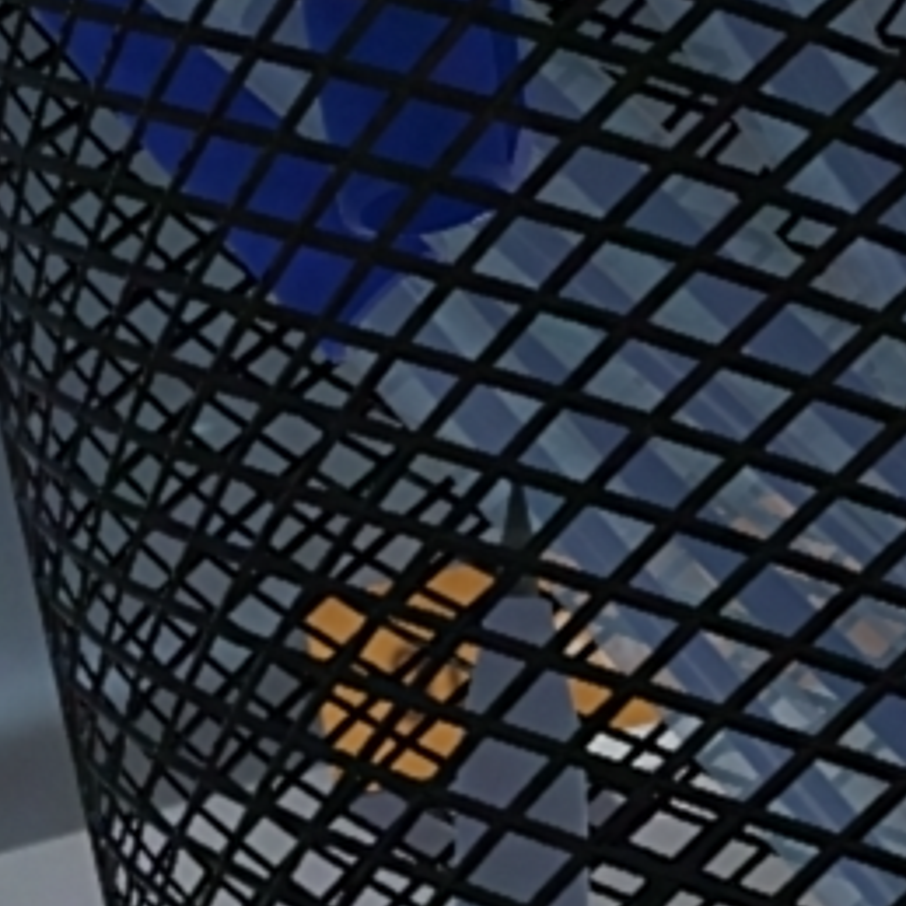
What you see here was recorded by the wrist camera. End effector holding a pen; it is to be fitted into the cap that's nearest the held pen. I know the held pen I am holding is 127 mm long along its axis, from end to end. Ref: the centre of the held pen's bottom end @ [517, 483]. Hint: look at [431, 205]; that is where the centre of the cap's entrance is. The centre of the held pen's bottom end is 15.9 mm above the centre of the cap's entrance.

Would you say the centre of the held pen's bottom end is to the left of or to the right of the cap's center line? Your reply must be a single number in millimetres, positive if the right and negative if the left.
1.8
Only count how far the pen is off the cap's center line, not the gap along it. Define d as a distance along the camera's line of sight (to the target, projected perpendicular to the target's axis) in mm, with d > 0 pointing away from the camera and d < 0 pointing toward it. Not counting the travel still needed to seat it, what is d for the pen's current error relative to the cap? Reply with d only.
-4.9
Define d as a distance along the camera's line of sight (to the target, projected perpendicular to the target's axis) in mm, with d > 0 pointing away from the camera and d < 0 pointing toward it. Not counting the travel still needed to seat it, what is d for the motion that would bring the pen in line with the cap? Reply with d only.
4.9
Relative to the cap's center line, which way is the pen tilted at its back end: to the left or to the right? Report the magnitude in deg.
10° left
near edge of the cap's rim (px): [425, 177]
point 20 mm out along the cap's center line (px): [500, 593]
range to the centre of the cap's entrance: 16.0 cm
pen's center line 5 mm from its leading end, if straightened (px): [534, 582]
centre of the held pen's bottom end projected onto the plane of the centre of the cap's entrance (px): [459, 162]
